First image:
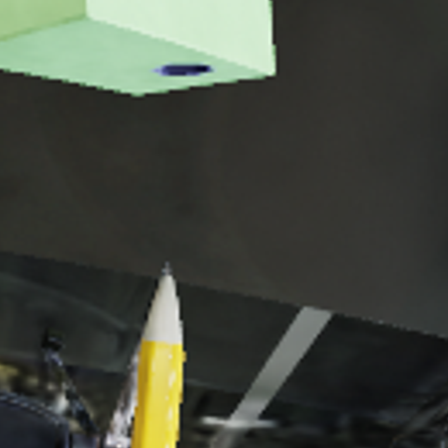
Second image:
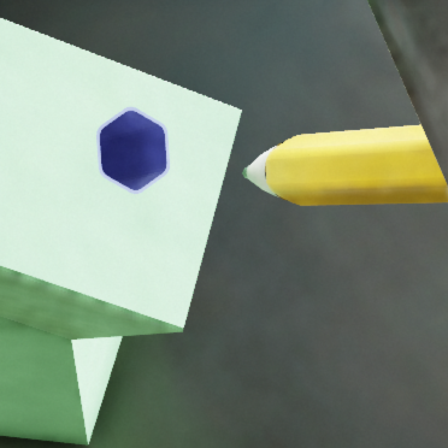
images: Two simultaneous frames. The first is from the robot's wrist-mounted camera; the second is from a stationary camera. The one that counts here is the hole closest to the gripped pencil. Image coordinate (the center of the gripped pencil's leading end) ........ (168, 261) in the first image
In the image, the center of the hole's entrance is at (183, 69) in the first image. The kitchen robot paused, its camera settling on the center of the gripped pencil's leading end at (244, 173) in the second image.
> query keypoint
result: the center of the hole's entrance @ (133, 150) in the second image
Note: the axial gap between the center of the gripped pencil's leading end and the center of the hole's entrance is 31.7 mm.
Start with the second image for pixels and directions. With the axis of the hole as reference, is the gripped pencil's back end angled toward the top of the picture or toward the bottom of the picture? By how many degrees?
3° down
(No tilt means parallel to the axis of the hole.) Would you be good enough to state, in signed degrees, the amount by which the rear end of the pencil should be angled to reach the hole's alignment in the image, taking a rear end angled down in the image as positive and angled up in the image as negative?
-3°
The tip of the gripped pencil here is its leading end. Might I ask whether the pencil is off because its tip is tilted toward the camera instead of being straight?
No
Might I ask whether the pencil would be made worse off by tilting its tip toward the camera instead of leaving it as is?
No
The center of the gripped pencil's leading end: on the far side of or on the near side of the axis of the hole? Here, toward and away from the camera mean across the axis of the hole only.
Near side
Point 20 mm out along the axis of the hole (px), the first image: (189, 189)
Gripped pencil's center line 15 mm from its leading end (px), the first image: (161, 349)
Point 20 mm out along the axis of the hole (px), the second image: (204, 134)
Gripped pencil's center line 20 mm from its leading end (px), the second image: (317, 169)
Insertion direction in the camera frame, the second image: [-0.41, 0.01, 0.91]
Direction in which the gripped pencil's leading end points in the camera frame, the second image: [-0.35, -0.06, 0.94]
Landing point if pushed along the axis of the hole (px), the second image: (128, 194)
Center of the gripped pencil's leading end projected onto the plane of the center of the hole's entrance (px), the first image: (159, 75)
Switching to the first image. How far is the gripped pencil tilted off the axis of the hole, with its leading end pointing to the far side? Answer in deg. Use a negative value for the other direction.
0
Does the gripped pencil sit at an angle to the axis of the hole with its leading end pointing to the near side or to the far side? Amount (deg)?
0°
